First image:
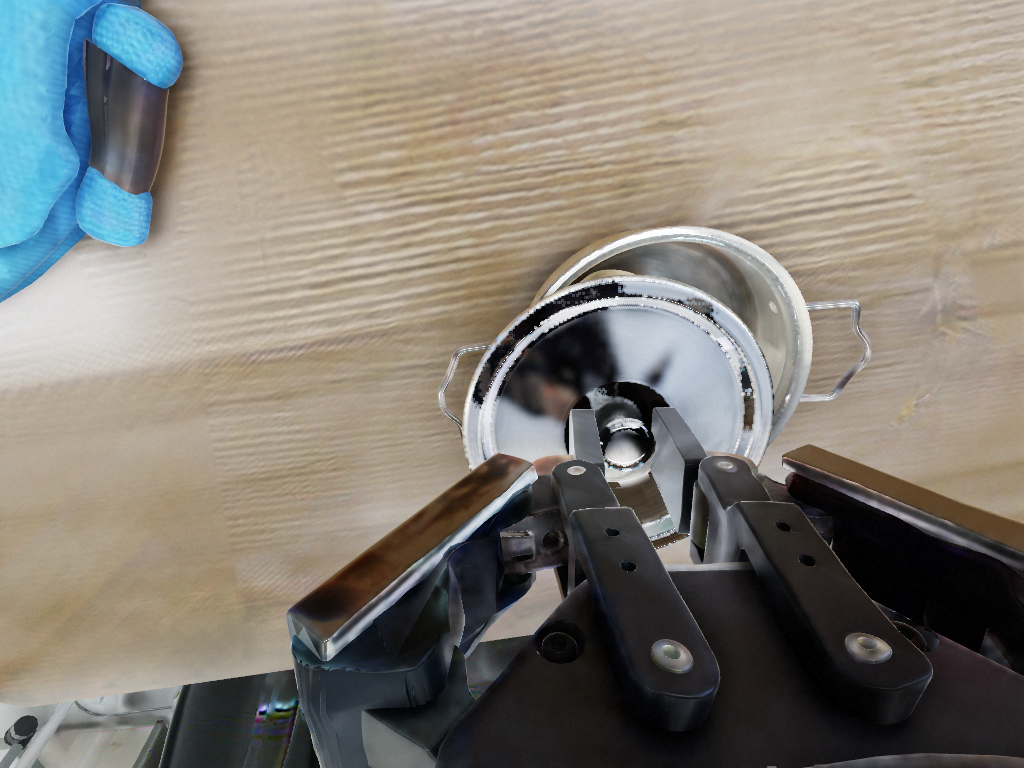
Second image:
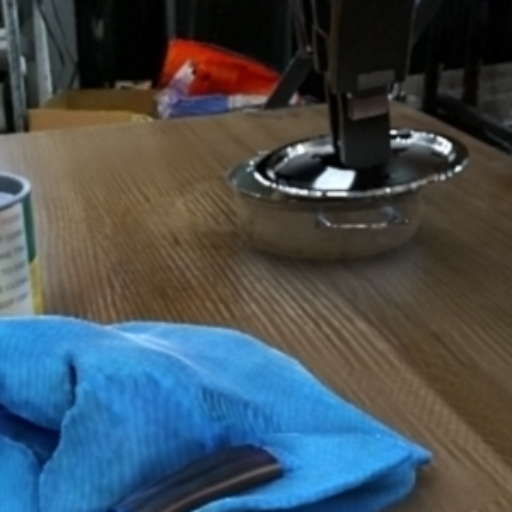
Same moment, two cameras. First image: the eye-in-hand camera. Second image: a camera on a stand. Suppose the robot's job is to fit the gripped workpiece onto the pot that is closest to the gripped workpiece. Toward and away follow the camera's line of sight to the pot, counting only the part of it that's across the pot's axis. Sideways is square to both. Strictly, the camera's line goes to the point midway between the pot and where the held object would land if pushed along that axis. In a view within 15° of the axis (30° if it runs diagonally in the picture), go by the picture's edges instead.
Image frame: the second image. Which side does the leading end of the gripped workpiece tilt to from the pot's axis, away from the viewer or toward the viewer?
Away

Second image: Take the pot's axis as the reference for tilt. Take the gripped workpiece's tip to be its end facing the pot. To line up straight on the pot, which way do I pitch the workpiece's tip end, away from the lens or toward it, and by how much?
Toward the lens, 3°
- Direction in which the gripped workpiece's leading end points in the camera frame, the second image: [0.14, 0.90, 0.42]
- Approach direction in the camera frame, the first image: [-0.07, -0.45, 0.89]
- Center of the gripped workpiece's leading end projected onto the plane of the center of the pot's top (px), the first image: (612, 417)
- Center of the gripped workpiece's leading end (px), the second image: (359, 166)
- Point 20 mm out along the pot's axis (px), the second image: (327, 132)

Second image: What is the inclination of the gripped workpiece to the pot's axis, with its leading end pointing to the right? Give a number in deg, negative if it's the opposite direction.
4

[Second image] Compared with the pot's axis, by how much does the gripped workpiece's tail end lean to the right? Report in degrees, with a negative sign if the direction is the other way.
-4
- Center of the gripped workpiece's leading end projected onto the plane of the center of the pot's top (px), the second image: (359, 178)
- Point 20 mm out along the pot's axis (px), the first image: (681, 413)

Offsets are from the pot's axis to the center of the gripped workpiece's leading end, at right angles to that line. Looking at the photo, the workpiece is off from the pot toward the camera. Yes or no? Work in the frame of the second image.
Yes
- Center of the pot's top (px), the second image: (327, 172)

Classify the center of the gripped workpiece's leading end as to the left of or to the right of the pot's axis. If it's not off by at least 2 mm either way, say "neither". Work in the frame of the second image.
Right

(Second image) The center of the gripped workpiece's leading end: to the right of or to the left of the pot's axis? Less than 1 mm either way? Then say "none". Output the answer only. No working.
Right
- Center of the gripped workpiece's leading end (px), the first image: (616, 427)
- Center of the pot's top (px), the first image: (660, 382)
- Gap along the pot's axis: 6.1 mm

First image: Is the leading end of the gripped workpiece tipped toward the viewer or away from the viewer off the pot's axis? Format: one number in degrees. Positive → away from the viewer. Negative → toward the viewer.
5
